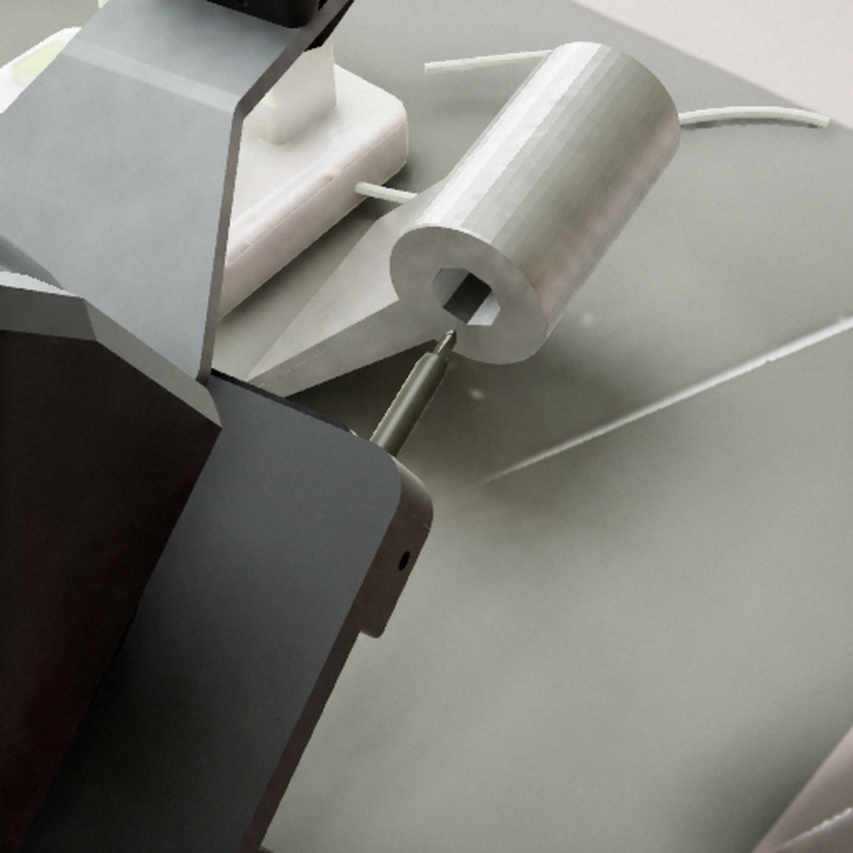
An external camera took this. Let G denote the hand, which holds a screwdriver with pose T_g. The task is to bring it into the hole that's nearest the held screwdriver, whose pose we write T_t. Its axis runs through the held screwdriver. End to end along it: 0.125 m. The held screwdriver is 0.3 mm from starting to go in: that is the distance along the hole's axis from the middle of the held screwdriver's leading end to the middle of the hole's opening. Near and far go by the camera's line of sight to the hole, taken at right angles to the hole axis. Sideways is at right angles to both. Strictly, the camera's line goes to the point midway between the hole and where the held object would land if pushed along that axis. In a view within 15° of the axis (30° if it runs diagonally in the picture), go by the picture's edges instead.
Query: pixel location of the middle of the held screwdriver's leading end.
[457, 326]

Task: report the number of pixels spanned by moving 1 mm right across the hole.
5.7

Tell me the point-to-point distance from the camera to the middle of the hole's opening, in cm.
34.3 cm

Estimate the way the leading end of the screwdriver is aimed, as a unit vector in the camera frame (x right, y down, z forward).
[0.48, -0.80, 0.37]

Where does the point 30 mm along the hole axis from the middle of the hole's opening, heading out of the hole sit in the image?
[381, 409]

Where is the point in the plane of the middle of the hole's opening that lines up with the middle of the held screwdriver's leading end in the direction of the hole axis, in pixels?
[458, 324]

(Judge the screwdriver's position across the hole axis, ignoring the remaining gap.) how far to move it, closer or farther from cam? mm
closer, 7.8 mm

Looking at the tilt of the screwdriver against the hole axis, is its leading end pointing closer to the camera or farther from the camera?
Closer

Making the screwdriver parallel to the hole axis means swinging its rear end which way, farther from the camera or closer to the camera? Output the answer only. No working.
Closer
